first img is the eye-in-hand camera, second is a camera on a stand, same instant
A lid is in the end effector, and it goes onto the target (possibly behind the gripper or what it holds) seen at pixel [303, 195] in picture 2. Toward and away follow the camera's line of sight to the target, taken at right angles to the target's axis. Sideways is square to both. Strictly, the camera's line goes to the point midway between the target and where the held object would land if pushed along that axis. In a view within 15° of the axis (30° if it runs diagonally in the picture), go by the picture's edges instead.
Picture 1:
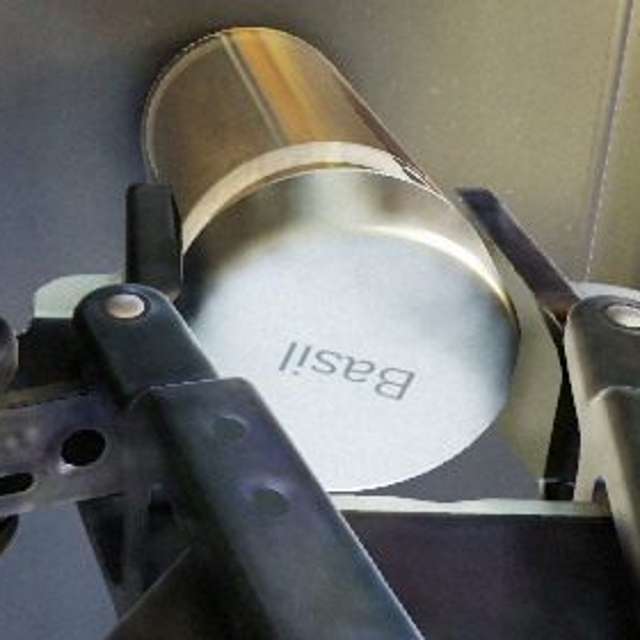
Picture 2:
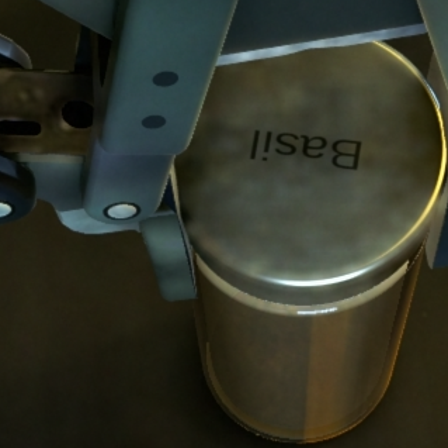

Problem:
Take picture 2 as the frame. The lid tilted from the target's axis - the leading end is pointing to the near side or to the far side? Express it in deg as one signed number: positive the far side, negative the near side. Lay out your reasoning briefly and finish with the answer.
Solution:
If it were straight, the lid would be seen about 31° from end-on
It's seen about 21° from end-on
Its back end leans 31 - 21 = 10° to the near side, so its leading end points to the far side
So: 10

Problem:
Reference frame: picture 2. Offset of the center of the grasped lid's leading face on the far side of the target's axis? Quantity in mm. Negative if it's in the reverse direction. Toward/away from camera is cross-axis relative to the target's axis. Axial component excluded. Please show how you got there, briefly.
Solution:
Picture 2: leading end at (304, 181), target at (303, 195)
Picture 1: leading end at (328, 303), target at (320, 291)
Let g be the gap along the axis, d the offset away from picture 2's camera, and s the offset to the right in picture 2
s ≈ 0.2 mm
In picture 2 it looks 2.4 mm out along the axis: 0.5 g + 0.87 d = 2.4
In picture 1 it looks 1.9 mm out along the axis: 0.49 g - 0.71 d + 0.5 s = 1.9
Solving: g = 4.2 mm, d = 0.4 mm
So: 0.4
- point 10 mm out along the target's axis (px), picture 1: (336, 326)
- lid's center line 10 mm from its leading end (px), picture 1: (341, 351)
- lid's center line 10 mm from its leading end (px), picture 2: (305, 159)
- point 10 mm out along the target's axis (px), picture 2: (304, 165)
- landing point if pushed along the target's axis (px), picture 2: (304, 193)
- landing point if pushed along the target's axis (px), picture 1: (322, 289)

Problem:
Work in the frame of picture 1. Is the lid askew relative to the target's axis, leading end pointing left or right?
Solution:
right

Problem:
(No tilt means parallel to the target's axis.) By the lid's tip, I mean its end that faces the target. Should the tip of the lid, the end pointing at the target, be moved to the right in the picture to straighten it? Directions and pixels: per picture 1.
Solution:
No
